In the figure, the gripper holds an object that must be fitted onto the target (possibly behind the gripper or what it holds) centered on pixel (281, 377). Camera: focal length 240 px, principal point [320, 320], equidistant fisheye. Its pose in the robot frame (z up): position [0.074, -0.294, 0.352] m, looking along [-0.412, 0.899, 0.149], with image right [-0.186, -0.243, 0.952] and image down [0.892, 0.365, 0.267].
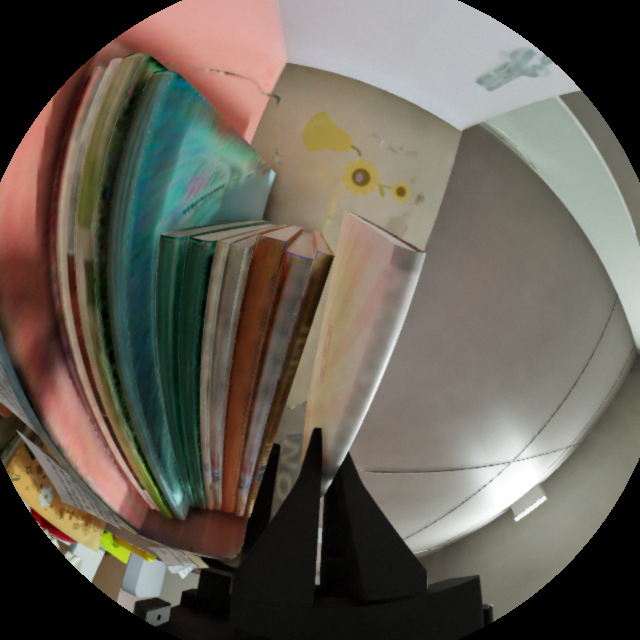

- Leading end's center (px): [318, 382]
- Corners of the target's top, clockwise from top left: [321, 231], [338, 256], [249, 518], [269, 403]
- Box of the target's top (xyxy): [249, 231, 338, 518]
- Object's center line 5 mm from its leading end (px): [325, 383]
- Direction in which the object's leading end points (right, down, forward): [-0.99, -0.16, -0.05]
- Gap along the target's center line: 2.36 cm
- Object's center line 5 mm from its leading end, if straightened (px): [325, 384]
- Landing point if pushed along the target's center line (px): [284, 374]
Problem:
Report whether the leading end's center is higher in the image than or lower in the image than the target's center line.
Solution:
Higher
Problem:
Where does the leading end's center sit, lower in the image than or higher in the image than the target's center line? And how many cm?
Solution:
Higher, 0.30 cm
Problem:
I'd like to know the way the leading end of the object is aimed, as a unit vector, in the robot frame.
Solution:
[0.06, 0.14, -0.99]
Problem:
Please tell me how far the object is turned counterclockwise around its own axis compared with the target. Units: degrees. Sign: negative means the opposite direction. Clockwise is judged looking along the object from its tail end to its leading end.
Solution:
+5
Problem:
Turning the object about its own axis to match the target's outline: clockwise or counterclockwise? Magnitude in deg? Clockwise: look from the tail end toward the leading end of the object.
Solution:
Clockwise, 5°
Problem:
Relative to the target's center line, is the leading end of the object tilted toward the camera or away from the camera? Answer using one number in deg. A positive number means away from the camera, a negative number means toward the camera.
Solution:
+7
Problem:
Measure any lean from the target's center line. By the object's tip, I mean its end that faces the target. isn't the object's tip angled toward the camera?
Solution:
no
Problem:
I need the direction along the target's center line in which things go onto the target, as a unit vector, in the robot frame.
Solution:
[0.00, 0.00, -1.00]
